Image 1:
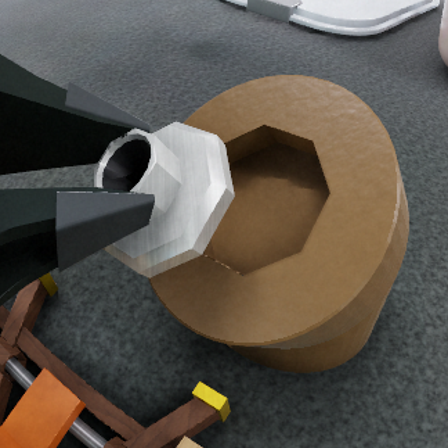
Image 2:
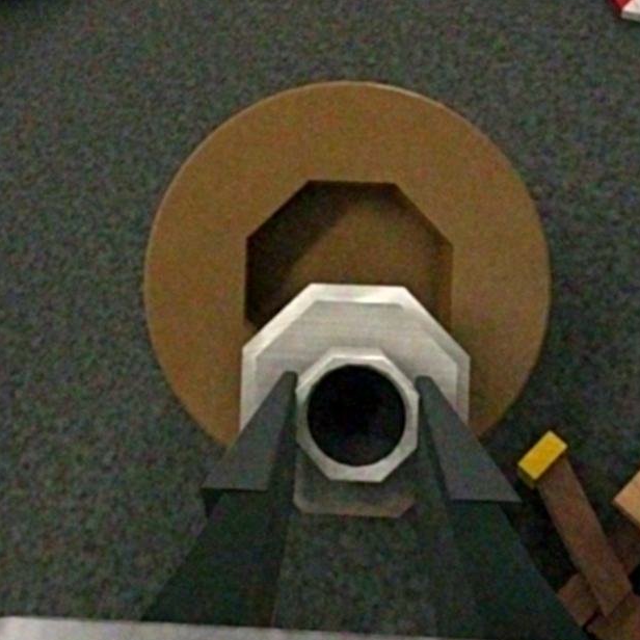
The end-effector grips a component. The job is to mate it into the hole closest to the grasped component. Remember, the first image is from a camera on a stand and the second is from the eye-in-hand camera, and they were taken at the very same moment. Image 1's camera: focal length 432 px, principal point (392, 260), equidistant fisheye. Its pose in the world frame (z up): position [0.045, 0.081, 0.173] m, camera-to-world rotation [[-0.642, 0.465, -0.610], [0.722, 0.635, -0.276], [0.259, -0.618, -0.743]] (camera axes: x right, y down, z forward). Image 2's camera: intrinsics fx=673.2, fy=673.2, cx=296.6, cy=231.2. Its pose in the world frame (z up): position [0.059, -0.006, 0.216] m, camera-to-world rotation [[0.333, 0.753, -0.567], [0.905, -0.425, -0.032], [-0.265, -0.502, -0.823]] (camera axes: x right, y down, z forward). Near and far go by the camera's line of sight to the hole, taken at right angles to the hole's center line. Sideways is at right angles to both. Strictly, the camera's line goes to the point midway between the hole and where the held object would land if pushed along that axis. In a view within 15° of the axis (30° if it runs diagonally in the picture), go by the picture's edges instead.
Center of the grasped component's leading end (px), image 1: (166, 199)
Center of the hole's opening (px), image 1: (252, 195)
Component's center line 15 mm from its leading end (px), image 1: (138, 178)
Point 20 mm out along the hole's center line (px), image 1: (226, 171)
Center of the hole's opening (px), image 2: (348, 284)
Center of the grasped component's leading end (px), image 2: (352, 394)
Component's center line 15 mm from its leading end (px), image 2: (355, 409)
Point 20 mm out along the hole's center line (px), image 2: (356, 291)
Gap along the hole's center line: 20.6 mm
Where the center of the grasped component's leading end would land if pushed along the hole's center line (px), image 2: (344, 374)
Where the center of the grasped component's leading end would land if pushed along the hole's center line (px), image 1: (199, 219)
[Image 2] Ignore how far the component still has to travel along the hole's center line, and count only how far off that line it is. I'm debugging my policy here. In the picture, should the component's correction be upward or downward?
Upward
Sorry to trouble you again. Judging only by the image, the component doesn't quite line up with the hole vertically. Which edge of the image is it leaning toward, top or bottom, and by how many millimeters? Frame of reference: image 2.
Bottom, 21.7 mm
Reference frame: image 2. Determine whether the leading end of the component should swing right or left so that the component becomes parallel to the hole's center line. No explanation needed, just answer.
Left
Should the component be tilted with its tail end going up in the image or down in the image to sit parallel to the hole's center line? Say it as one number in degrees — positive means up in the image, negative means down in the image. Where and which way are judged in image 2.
-2.2
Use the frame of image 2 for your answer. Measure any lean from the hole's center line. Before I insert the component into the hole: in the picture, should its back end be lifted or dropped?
Dropped
